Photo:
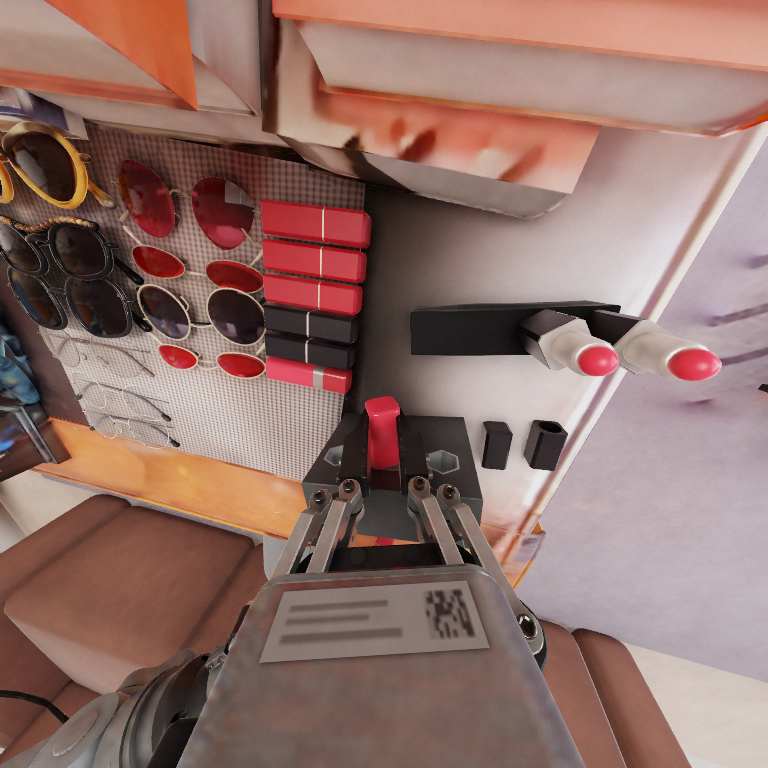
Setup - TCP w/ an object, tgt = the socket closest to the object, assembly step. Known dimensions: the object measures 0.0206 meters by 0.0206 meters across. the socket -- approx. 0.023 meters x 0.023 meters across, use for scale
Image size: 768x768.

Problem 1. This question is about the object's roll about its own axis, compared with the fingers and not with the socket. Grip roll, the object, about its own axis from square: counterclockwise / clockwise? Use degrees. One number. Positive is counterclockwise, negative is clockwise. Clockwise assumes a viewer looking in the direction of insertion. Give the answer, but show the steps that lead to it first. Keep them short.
Across its leading end, its midline runs from [371, 459] to [398, 453]
Square in the fingers, that would run from [371, 457] to [399, 456]
So it's rolled about 14° counterclockwise
=> +14
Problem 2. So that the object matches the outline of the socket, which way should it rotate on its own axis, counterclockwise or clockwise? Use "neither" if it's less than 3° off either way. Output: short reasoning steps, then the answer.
Across its leading end, its midline runs from [371, 459] to [398, 453]
Matched to the socket, that would run from [371, 455] to [399, 458]
So it's rolled about 25° counterclockwise
=> Clockwise
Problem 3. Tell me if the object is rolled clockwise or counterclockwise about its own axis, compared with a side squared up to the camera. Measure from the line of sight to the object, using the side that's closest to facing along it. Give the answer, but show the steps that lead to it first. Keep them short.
Across its leading end, its midline runs from [371, 459] to [398, 453]
Square to the camera, that would run from [371, 457] to [399, 455]
So it's rolled about 13° counterclockwise
=> Counterclockwise
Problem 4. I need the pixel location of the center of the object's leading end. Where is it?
[385, 456]
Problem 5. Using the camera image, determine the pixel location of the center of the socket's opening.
[389, 457]
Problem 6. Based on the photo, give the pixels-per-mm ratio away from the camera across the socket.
0.9
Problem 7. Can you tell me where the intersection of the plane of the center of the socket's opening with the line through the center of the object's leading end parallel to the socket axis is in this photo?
[385, 458]
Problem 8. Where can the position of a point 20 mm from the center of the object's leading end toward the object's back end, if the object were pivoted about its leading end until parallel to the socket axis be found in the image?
[383, 434]
